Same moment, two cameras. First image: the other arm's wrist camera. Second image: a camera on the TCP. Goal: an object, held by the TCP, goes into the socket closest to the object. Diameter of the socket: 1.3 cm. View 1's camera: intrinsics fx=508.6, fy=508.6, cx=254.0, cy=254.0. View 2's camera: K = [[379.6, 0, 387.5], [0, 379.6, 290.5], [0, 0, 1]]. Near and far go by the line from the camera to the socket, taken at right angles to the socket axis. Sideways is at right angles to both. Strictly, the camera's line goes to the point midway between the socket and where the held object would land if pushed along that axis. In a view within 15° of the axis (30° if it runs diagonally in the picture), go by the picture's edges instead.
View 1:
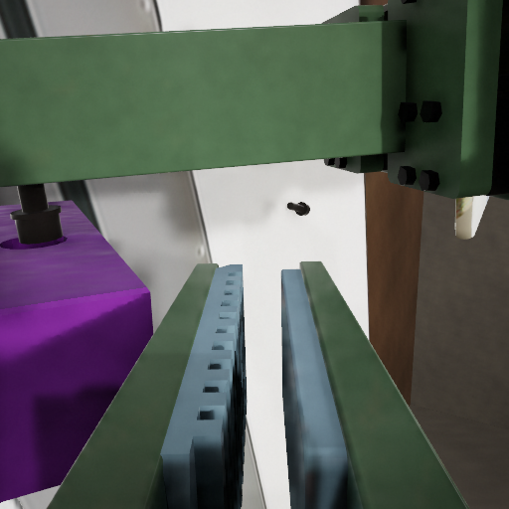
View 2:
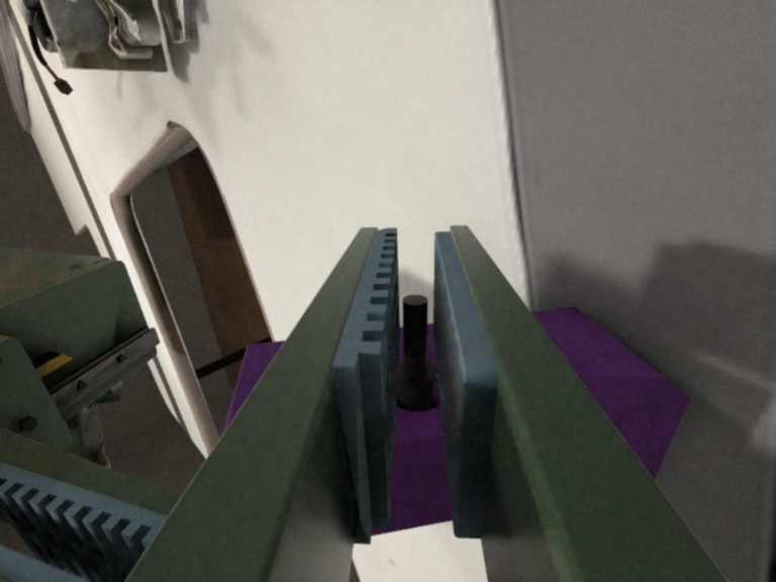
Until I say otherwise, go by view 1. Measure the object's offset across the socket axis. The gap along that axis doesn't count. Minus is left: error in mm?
1.5 mm
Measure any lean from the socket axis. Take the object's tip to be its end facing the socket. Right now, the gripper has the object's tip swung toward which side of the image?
Right
